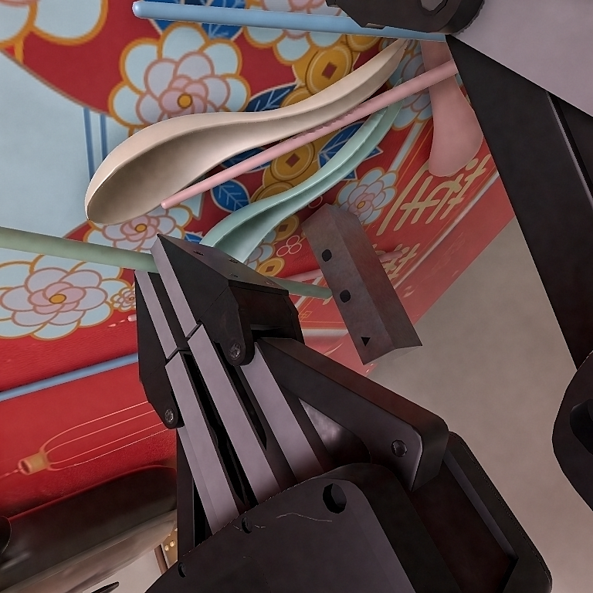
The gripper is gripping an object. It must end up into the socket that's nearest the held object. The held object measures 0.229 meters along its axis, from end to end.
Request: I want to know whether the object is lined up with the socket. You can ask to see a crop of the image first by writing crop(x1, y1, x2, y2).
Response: crop(260, 250, 360, 350)
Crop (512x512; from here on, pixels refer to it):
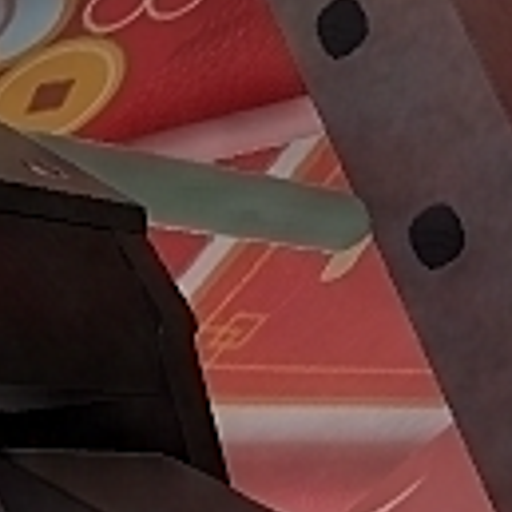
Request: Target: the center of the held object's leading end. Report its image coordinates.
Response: x=353, y=224
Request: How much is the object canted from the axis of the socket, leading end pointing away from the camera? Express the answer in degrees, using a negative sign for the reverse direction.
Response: 1
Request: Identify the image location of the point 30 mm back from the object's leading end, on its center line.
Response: x=179, y=194
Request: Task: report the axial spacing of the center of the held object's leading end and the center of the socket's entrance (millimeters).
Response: 12.3 mm
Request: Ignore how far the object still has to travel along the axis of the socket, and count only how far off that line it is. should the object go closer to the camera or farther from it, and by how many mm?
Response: closer to the camera, 2.7 mm
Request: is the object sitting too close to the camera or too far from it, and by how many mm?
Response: too far from the camera, 2.7 mm
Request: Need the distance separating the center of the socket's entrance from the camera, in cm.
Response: 23.0 cm
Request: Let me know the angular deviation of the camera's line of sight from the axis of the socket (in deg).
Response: 32°
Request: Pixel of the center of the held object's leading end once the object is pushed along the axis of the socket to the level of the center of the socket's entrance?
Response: x=416, y=229
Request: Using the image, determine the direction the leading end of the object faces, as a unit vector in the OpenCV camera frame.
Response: [0.61, 0.09, 0.79]
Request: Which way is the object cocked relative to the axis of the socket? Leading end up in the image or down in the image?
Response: down
